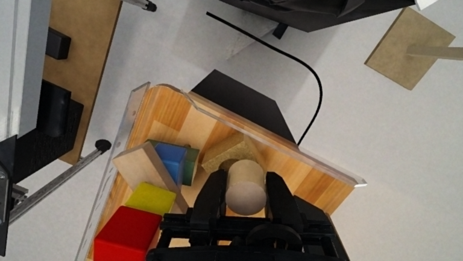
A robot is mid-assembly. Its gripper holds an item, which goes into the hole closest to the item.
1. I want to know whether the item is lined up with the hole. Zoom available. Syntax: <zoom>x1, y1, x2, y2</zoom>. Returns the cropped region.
<zoom>210, 90, 340, 220</zoom>
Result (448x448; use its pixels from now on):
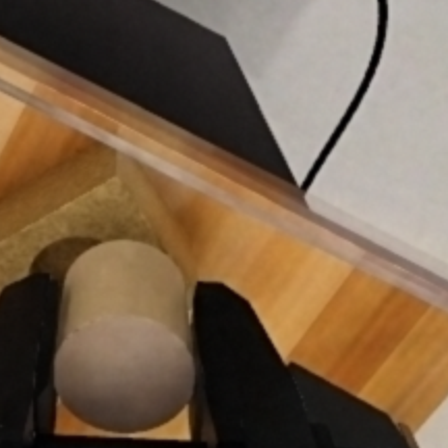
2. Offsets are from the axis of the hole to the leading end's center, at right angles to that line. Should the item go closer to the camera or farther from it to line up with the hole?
Farther
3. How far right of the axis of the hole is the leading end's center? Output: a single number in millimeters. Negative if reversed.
+11.3
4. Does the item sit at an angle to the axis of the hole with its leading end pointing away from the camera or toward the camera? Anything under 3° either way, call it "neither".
neither
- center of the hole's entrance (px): (79, 283)
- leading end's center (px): (124, 293)
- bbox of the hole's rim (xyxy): [27, 236, 132, 327]
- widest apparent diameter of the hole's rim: 105 px
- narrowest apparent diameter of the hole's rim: 91 px
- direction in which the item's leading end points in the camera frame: [0.06, -0.37, 0.93]
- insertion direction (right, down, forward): [0.05, -0.36, 0.93]
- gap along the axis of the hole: 31.2 mm
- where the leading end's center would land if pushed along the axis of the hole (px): (123, 229)
